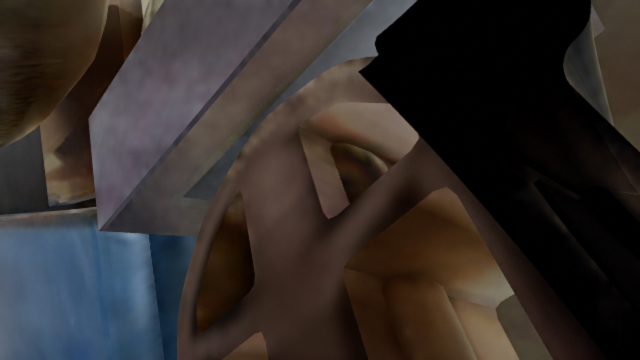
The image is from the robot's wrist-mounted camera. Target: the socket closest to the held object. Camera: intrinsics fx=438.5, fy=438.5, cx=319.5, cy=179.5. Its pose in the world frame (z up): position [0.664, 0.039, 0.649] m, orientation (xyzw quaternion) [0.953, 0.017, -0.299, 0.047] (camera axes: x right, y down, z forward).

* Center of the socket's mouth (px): (345, 127)
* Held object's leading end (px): (332, 158)
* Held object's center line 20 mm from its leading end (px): (364, 245)
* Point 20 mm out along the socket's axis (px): (385, 216)
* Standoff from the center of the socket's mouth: 5.6 mm
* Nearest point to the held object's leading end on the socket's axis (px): (355, 150)
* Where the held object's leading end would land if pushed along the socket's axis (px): (323, 135)

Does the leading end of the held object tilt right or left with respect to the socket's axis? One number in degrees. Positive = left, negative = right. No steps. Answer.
-1

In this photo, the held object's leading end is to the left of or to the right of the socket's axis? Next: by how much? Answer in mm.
4.6 mm left

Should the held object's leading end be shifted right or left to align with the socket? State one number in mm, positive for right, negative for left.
4.6

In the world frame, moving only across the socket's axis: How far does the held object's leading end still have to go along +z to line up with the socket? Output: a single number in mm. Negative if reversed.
-2.7

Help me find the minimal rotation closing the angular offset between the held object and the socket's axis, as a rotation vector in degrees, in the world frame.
[11, 6, -6]

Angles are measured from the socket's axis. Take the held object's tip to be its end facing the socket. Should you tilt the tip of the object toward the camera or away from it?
toward

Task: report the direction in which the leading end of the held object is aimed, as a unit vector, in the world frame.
[-0.60, 0.65, -0.46]

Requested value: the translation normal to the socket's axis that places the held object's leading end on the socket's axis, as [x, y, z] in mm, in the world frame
[3.4, 1.6, -2.7]
